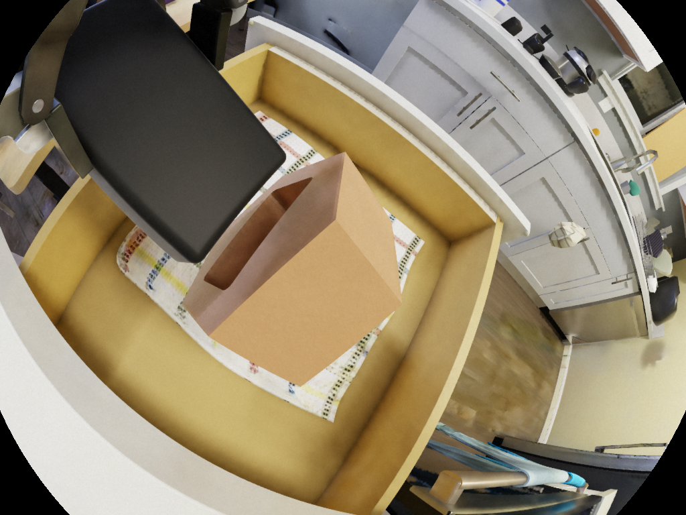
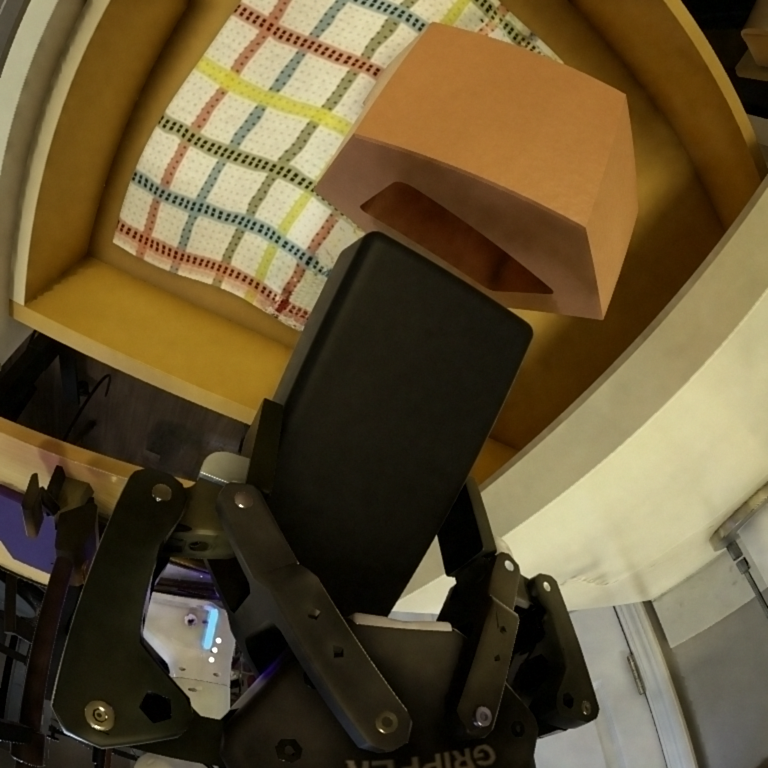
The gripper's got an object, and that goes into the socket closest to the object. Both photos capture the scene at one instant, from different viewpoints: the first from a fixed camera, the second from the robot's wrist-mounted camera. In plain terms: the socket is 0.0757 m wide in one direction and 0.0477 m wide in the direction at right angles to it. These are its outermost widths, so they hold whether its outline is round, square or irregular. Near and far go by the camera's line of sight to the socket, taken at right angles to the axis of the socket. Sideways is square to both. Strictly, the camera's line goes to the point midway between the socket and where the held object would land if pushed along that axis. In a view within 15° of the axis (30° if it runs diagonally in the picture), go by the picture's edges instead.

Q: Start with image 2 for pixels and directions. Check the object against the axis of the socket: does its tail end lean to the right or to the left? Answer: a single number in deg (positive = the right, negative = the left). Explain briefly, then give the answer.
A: Leading end at [439, 282]
50 mm back along its center line: [385, 397]
If it were straight, that would be at [384, 396]
The difference has a component of 1.3 px to the right
At about 2.58 px/mm, that's 1.3 / 2.58 = 0.5 mm
Its tail end leans asin(0.5 / 50) = 1° that way, so its leading end points to the left
Final answer: 1
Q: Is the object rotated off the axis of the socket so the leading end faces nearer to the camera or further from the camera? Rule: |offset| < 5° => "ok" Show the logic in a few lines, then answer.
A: If it were straight, the object would be seen about 77° from end-on
It's seen about 76° from end-on
Its tail end leans 77 - 76 = 1° nearer to the camera, so its leading end points further from the camera
Final answer: ok
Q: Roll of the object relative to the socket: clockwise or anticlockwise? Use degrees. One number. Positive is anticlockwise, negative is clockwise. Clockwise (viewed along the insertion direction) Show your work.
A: Across its leading end, its midline runs from [359, 237] to [505, 323]
Matched to the socket, that would run from [360, 236] to [502, 322]
So it's rolled about 3° anticlockwise
Final answer: 3
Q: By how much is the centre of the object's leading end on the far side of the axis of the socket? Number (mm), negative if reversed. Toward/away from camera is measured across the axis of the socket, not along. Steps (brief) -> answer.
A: Image 2: leading end at [439, 282], socket at [455, 246]
Image 1: leading end at [231, 211], socket at [253, 229]
Let g be the gap along the axis, d the offset away from image 2's camera, and s the offset to the right in image 2
s ≈ 0.1 mm
In image 2 it looks 15.7 mm out along the axis: 0.94 g + 0.33 d = 15.7
In image 1 it looks 1.7 mm across the axis (down is positive): 0.69 d + 0.72 s = 1.7
Solving: g = 15.9 mm, d = 2.4 mm
Final answer: 2.4
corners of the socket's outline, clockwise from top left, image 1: [273, 190], [315, 175], [226, 291], [202, 279]
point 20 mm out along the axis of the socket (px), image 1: [228, 204]
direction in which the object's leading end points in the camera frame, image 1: [0.54, 0.62, 0.57]
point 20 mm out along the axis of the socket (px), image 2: [435, 289]
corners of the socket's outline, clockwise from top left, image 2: [356, 207], [399, 178], [558, 294], [489, 291]
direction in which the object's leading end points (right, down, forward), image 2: [0.42, -0.90, -0.05]
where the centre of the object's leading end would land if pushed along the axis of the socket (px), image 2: [455, 248]
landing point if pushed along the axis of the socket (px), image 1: [251, 230]
